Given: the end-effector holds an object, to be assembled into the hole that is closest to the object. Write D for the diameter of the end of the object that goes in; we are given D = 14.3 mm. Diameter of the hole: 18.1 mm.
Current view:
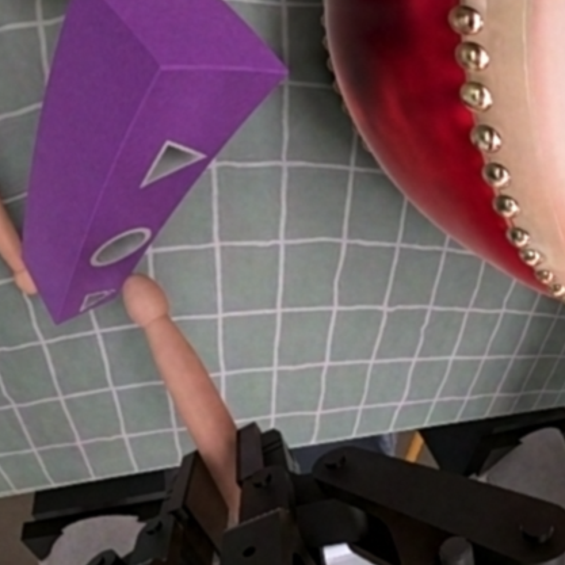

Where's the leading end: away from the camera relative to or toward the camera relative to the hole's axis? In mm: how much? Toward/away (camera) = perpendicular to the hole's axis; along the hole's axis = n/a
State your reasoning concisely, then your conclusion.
Leading end at (132, 276), hole at (120, 247)
Gap along the axis ≈ 8.6 mm
Pushed straight in, it lands at (121, 256)
Its miss has a component of 7.9 px away from the camera
Scale that way ≈ 0.93 px/mm
Offset = 7.9 / 0.93 = 8.5 mm
Final answer: away, 8.5 mm
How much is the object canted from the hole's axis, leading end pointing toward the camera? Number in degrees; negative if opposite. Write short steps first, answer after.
If it were straight, the object would be seen about 74° from end-on
It's seen about 69° from end-on
Its back end leans 74 - 69 = 5° toward the camera, so its leading end points away from the camera
Final answer: -5
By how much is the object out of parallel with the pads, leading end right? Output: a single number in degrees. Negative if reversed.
0
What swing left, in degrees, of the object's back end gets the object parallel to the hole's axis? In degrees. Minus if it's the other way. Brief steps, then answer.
Leading end at (132, 276)
50 mm back along its center line: (198, 401)
If it were straight, that would be at (200, 400)
The difference has a component of 2.7 px left
At about 2.94 px/mm, that's 2.7 / 2.94 = 0.9 mm
Its back end leans asin(0.9 / 50) = 1° that way, so its leading end points right
Final answer: -1
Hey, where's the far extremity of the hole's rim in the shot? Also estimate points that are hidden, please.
(124, 254)
